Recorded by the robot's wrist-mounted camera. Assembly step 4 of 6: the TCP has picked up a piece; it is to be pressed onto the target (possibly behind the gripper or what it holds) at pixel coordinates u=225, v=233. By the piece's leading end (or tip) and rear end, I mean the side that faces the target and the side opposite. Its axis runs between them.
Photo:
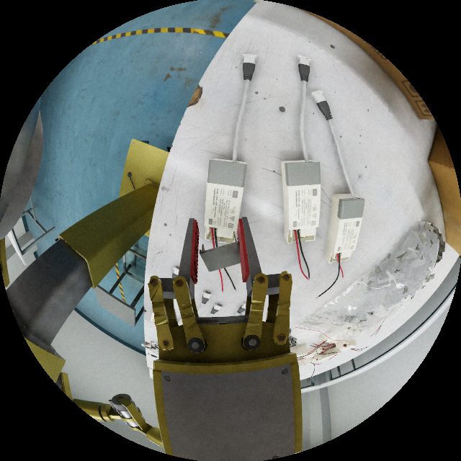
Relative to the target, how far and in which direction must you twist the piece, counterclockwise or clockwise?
Twist it 24° clockwise.
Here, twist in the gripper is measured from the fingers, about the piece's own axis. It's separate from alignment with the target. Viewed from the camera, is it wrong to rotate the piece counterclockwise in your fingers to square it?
Yes
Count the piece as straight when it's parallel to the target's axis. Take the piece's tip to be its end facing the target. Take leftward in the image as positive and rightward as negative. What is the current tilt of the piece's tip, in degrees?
9°
